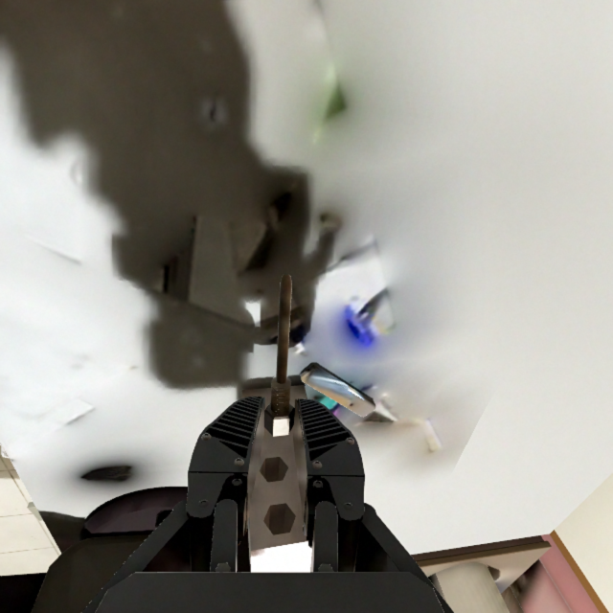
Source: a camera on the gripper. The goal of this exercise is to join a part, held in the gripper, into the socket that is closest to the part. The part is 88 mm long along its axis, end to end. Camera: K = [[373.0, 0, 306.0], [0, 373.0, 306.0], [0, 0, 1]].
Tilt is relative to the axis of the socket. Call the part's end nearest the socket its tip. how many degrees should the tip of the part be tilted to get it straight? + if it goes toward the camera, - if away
-9°

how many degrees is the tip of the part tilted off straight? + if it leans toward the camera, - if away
+9°

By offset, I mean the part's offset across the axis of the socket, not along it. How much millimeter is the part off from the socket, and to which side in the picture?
2 mm to the right

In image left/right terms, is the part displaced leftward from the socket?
No

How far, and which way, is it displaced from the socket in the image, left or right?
2 mm right

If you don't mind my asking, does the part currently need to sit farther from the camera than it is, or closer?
closer

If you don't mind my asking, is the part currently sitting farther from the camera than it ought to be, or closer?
farther
